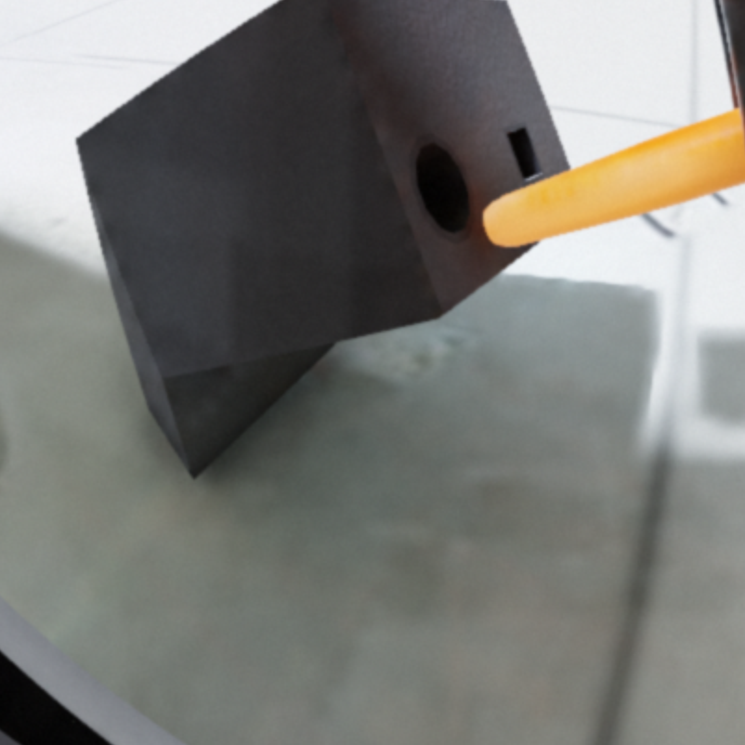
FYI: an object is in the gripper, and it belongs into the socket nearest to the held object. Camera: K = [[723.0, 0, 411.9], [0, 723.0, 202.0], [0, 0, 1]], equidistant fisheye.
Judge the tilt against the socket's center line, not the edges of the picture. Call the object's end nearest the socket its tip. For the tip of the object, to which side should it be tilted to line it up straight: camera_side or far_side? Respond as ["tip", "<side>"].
["tip", "far_side"]
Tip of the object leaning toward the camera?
Yes
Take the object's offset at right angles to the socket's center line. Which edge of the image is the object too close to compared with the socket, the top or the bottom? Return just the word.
bottom
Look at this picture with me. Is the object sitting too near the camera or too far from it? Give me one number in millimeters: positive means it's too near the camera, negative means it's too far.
-7 mm
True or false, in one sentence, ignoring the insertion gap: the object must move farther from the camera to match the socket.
False, it must not move farther from the camera.
